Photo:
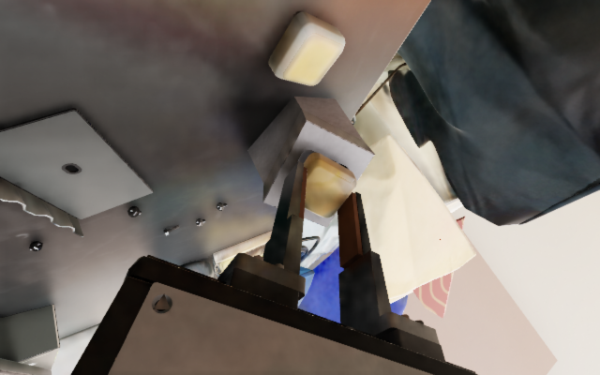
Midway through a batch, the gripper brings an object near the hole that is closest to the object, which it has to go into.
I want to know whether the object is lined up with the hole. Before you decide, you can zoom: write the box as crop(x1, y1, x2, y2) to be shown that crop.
crop(260, 90, 400, 230)
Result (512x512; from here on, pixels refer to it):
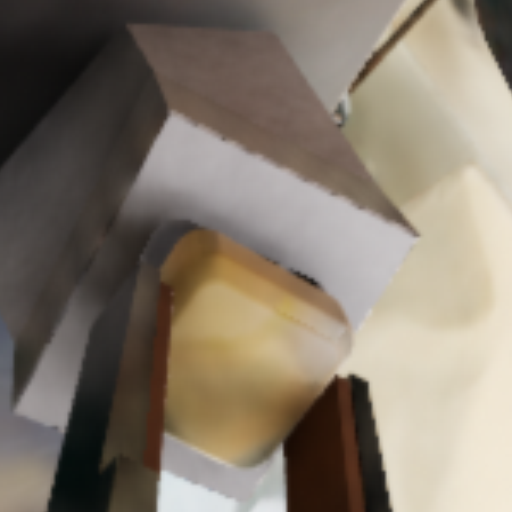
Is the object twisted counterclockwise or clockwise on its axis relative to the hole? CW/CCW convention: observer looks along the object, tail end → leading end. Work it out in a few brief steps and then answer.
Across its leading end, its midline runs from (171,410) to (276,262)
Matched to the hole, that would run from (176,412) to (271,259)
So it's rolled about 4° clockwise
So: clockwise
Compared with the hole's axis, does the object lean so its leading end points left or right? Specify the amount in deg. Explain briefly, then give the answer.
Leading end at (221,339)
10 mm back along its center line: (228,368)
If it were straight, that would be at (230,366)
The difference has a component of 2.5 px left
At about 6.04 px/mm, that's 2.5 / 6.04 = 0.4 mm
Its tail end leans asin(0.4 / 10) = 2° that way, so its leading end points right
So: right, 2°
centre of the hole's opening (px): (206,335)
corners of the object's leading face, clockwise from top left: (192,215), (355,306), (247,448), (90,371)
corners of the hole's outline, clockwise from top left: (165,209), (340,291), (242,448), (74,378)
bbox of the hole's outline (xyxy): [74, 209, 340, 448]
